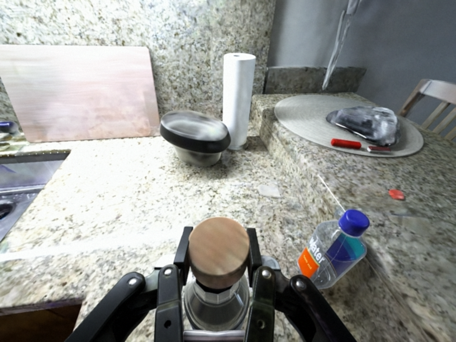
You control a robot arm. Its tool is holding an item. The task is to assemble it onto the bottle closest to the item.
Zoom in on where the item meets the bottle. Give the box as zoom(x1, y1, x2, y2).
zoom(140, 200, 270, 330)
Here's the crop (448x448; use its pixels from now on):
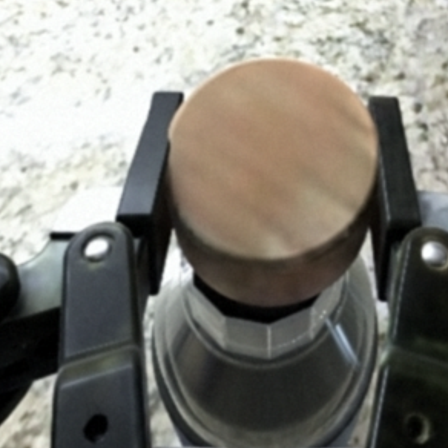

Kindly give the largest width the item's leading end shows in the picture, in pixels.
203 px

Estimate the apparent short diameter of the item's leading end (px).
197 px

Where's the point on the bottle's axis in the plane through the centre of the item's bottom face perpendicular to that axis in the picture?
x=263, y=219

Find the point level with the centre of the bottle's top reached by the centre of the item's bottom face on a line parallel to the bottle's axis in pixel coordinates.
x=272, y=208

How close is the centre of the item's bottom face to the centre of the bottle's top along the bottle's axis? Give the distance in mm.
6.8 mm

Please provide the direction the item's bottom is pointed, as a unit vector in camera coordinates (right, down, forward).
[-0.03, 0.75, 0.66]

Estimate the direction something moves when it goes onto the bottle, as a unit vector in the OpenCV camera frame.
[-0.03, 0.76, 0.65]

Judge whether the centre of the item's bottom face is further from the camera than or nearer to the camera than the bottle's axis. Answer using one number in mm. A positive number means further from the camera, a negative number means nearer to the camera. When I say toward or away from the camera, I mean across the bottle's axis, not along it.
5.5

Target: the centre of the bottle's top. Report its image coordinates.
x=263, y=232

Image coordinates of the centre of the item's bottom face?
x=272, y=195

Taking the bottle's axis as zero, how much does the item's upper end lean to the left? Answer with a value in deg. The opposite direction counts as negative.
0.2
